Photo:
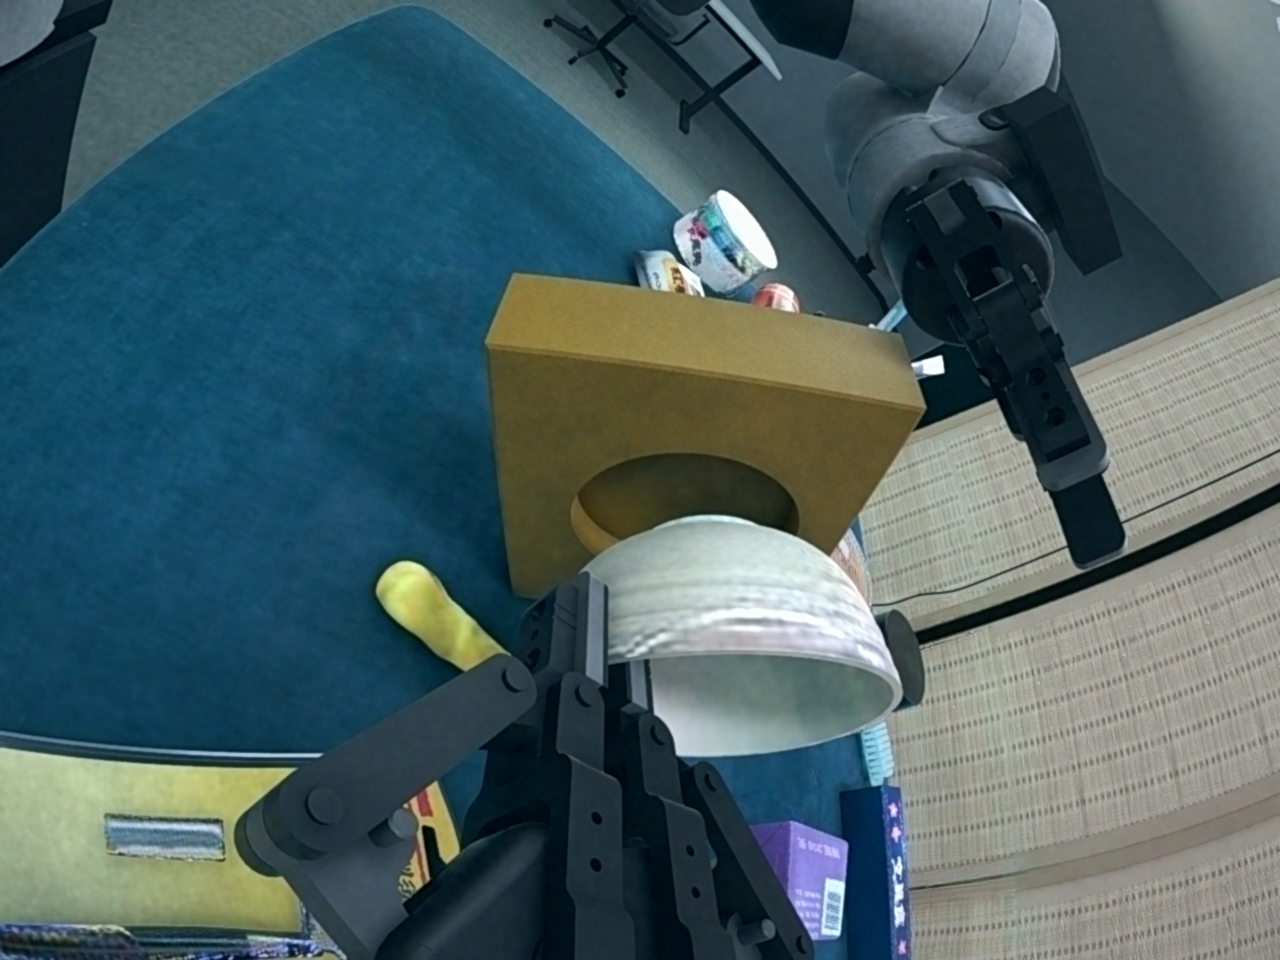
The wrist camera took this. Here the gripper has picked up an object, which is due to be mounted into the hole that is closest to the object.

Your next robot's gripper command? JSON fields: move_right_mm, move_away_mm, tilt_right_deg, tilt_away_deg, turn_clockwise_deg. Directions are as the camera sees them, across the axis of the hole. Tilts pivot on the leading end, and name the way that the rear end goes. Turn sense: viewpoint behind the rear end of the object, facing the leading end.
{"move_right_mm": -8.2, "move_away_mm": 1.3, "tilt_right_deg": -2, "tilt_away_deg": -1, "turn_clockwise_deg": 0}

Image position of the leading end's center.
(706, 554)

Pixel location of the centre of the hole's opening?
(684, 527)

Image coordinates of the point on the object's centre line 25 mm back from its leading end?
(708, 618)

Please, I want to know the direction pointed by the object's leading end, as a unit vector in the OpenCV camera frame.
[0.04, -0.79, 0.61]

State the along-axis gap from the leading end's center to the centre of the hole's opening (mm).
12

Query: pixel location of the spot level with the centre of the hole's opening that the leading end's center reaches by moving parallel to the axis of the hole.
(707, 526)
